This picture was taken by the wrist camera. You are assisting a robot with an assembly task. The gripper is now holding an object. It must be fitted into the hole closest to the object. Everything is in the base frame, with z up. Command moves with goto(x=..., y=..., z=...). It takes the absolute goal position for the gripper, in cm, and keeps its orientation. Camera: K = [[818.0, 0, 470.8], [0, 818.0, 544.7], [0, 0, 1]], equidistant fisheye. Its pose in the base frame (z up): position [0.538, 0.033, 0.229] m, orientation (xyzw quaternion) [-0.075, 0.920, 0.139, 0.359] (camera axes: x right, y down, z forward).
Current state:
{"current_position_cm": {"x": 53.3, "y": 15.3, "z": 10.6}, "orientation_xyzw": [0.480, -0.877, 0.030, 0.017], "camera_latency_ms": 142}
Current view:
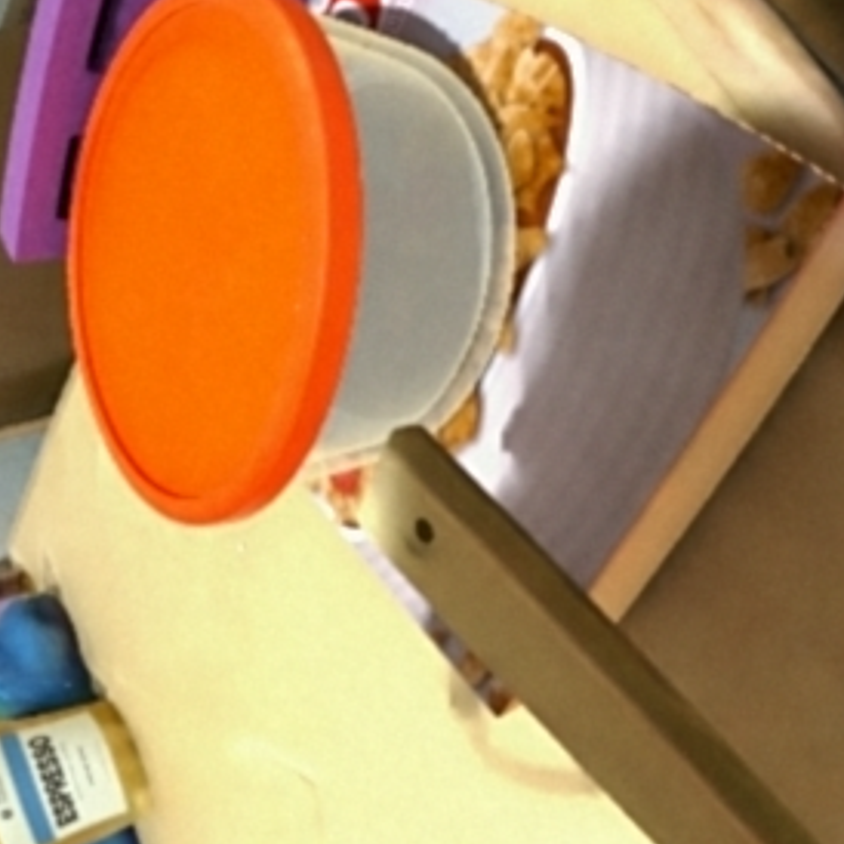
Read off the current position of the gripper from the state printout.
{"x": 53.3, "y": 15.3, "z": 10.6}
